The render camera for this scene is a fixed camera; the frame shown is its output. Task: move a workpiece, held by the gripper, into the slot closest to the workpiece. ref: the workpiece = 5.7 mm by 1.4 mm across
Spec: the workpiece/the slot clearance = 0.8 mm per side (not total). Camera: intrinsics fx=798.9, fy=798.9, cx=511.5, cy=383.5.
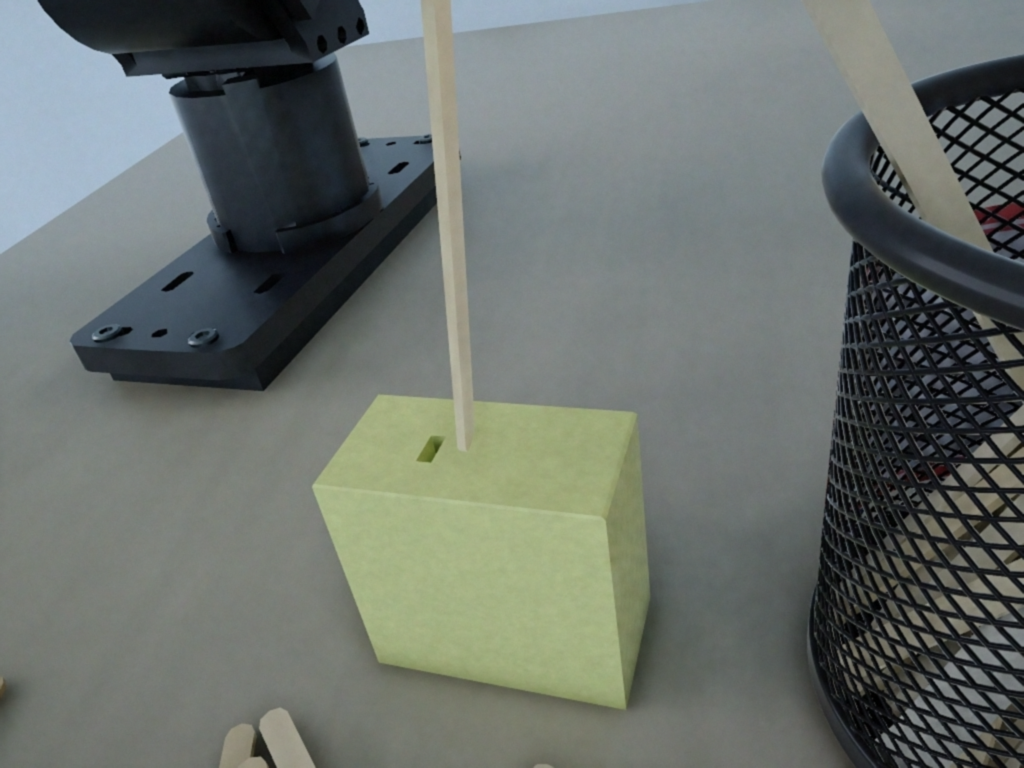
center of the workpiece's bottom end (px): (466, 444)
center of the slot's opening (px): (431, 448)
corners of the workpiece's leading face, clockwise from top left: (466, 433), (474, 434), (467, 456), (458, 454)
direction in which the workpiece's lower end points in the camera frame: [0.00, 0.70, 0.72]
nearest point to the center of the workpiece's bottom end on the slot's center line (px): (425, 425)
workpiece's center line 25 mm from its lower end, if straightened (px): (437, 315)
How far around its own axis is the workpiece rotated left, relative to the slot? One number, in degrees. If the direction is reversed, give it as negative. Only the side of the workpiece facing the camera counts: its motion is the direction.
-4
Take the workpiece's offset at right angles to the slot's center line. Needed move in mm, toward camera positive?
-8.1 mm
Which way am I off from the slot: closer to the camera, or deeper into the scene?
Closer to the camera.
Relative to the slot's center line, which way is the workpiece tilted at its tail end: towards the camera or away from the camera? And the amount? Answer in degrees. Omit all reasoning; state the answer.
13° towards
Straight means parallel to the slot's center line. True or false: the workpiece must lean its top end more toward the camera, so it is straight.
False
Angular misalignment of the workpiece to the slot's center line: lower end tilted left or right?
left
